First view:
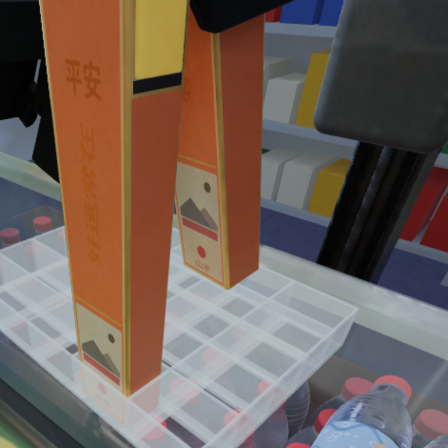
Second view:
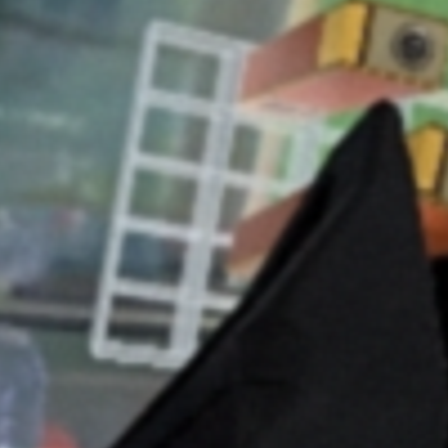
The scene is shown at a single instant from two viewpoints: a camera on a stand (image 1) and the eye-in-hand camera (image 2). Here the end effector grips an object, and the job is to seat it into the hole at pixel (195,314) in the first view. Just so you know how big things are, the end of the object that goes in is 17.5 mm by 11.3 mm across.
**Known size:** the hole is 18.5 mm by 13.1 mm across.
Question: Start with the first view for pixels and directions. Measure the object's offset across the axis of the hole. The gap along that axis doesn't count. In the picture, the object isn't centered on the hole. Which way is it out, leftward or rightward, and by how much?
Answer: Rightward, 4.5 mm
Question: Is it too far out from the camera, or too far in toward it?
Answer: Too far out from the camera, 7.9 mm.
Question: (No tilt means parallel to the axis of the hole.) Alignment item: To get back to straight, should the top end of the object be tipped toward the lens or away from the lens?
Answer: The top end should be tipped 8° away from the lens.
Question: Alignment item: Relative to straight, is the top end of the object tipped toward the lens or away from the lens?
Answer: The top end is tipped 8° toward the lens.
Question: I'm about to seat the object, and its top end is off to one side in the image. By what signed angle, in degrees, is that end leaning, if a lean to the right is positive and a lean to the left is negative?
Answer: -11°
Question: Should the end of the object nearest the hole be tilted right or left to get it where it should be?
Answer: left
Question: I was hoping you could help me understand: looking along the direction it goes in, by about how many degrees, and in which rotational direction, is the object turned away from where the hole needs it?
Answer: 9° clockwise
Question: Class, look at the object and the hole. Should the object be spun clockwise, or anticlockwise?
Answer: anticlockwise
